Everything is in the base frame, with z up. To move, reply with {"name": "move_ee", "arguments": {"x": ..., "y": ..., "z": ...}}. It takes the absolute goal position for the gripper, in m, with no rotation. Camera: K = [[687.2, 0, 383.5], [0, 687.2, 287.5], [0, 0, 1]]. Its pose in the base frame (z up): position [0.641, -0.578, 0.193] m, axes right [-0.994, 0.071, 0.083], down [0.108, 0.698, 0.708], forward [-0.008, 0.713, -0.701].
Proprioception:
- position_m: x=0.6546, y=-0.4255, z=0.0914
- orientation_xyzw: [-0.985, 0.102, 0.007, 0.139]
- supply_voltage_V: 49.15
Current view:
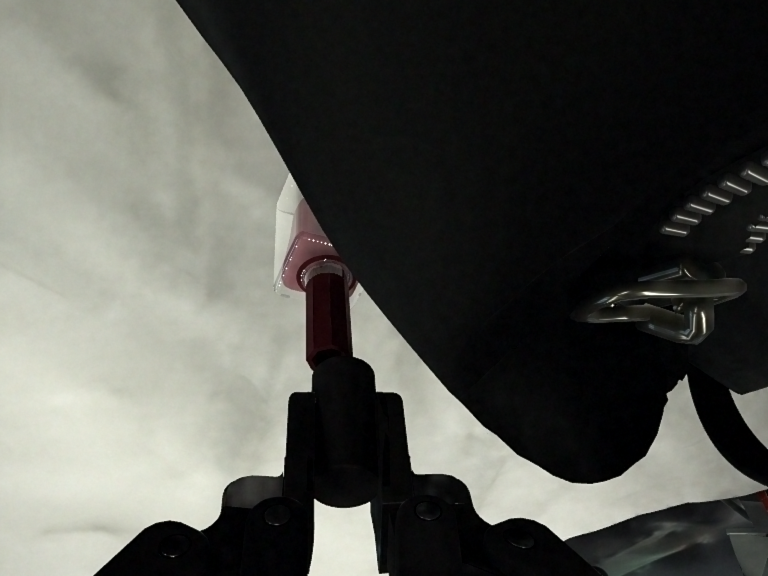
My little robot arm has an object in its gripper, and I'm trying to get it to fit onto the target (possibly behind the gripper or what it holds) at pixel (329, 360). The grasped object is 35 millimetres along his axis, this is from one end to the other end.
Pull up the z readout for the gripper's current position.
0.0914 m

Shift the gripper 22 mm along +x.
{"name": "move_ee", "arguments": {"x": 0.6766, "y": -0.4255, "z": 0.0914}}
